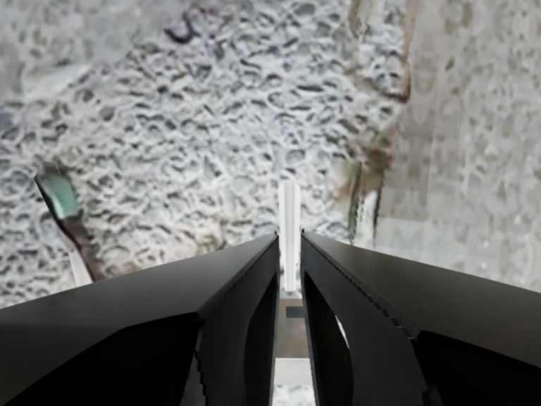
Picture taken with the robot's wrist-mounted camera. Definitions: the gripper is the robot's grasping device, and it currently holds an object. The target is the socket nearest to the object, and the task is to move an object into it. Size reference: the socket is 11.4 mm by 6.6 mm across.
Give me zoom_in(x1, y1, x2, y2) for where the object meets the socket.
zoom_in(220, 220, 340, 340)
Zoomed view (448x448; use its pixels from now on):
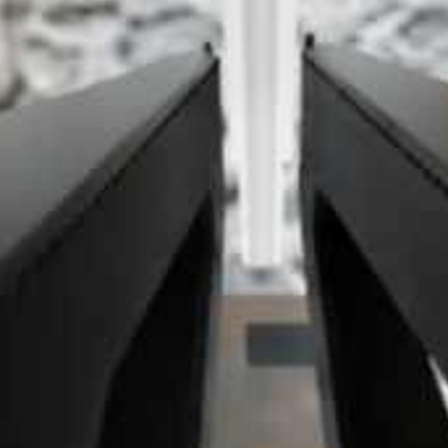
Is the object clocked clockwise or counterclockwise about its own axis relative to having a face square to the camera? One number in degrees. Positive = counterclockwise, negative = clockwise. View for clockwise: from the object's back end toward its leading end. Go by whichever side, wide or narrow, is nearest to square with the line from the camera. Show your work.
Across its leading end, its midline runs from (242, 255) to (280, 255)
Square to the camera, that would run from (242, 255) to (280, 256)
So it's rolled about 2° counterclockwise
=> 2
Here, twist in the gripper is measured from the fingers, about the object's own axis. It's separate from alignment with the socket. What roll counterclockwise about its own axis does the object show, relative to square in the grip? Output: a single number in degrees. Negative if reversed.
1
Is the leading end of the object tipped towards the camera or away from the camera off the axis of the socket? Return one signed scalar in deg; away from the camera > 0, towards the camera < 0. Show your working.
If it were straight, the object would be seen about 32° from end-on
It's seen about 29° from end-on
Its back end leans 32 - 29 = 3° towards the camera, so its leading end points away from the camera
=> 3
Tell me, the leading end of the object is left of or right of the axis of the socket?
Left
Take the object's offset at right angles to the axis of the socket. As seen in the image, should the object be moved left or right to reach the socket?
Right
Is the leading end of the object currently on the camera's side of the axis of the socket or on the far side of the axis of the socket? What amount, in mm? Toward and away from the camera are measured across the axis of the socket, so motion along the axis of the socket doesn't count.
Far side, 2.9 mm
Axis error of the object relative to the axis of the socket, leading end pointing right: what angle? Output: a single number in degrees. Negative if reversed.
0
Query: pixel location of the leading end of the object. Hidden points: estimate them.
(261, 255)
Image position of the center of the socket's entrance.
(282, 344)
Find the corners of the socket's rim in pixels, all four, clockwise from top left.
(245, 323), (316, 323), (321, 366), (246, 366)
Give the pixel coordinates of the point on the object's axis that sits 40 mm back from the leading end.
(259, 65)
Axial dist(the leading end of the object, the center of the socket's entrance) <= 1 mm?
No
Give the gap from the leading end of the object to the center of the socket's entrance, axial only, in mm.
18.7 mm
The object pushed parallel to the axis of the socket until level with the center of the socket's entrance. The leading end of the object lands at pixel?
(262, 324)
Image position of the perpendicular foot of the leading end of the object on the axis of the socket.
(282, 275)
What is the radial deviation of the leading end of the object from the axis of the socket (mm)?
4.2 mm
